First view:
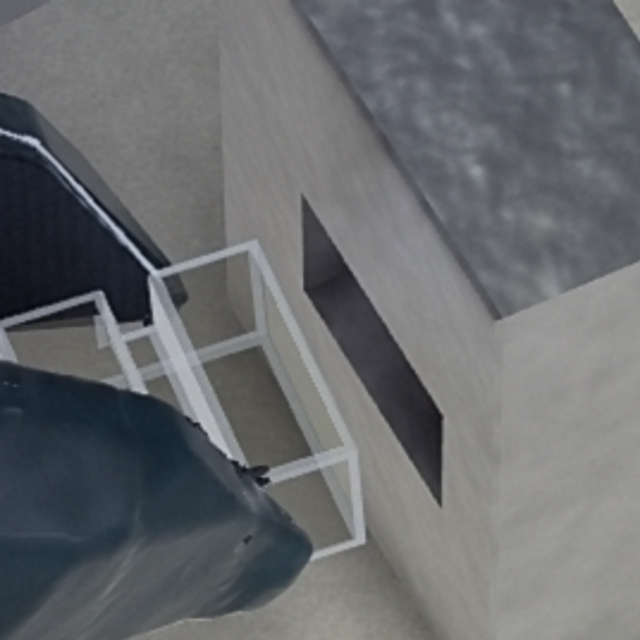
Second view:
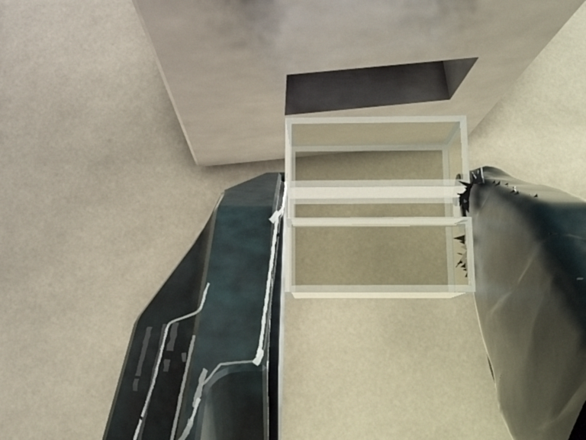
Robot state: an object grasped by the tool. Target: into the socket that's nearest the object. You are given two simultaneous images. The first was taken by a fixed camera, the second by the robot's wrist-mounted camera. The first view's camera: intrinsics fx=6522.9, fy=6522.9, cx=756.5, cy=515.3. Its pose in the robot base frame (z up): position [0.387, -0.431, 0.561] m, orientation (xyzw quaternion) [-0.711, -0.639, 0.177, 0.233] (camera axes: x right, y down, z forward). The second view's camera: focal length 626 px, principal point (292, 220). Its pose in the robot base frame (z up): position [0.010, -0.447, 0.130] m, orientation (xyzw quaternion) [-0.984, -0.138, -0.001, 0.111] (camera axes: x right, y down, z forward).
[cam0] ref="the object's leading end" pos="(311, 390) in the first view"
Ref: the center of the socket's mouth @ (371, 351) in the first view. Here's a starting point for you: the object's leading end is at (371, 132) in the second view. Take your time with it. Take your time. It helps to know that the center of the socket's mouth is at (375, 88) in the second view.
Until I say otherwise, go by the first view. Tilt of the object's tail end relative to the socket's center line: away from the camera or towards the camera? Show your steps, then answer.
If it were straight, the object would be seen about 75° from end-on
It's seen about 80° from end-on
Its tail end leans 80 - 75 = 5° away from the camera, so its leading end points towards the camera
Answer: Away
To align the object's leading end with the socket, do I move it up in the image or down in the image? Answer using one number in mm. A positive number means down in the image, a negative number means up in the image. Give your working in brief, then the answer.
Leading end at (311, 390), socket at (371, 351)
Gap along the axis ≈ 6.3 mm
Pushed straight in, it lands at (367, 366)
Its miss has a component of 12.8 px down in the image
Scale that way ≈ 10.09 px/mm
Offset = 12.8 / 10.09 = 1.3 mm
Answer: -1.3
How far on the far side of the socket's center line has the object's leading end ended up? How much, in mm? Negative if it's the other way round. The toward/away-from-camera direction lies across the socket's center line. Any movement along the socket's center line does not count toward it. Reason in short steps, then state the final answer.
The first view: leading end at (311, 390), socket at (371, 351)
The second view: leading end at (371, 132), socket at (375, 88)
Let g be the gap along the axis, d the offset away from the first view's camera, and s the offset downward in the first view
s ≈ 1.3 mm
In the first view it looks 7.0 mm out along the axis: 0.96 g + 0.26 d = 7.0
In the second view it looks -1.7 mm across the axis (right is positive): -0.71 d + 0.71 s = -1.7
Solving: g = 6.3 mm, d = 3.7 mm
Answer: 3.7
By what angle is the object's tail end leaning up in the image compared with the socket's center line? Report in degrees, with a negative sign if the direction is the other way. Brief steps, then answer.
Leading end at (311, 390)
10 mm back along its center line: (216, 421)
If it were straight, that would be at (220, 428)
The difference has a component of 8.3 px up in the image
At about 10.13 px/mm, that's 8.3 / 10.13 = 0.8 mm
Its tail end leans asin(0.8 / 10) = 5° that way, so its leading end points down in the image
Answer: 5
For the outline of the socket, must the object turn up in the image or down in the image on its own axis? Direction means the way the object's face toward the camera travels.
Down
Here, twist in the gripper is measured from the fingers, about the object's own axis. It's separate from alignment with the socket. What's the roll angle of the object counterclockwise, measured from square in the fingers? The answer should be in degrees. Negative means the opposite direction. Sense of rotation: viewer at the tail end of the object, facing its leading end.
3
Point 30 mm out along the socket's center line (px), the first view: (97, 465)
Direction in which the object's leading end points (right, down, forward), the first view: [0.92, -0.31, 0.23]
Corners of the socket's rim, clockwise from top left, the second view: (286, 74), (479, 56), (450, 99), (284, 115)
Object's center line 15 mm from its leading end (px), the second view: (373, 217)
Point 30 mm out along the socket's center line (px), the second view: (402, 264)
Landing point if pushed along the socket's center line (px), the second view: (366, 98)
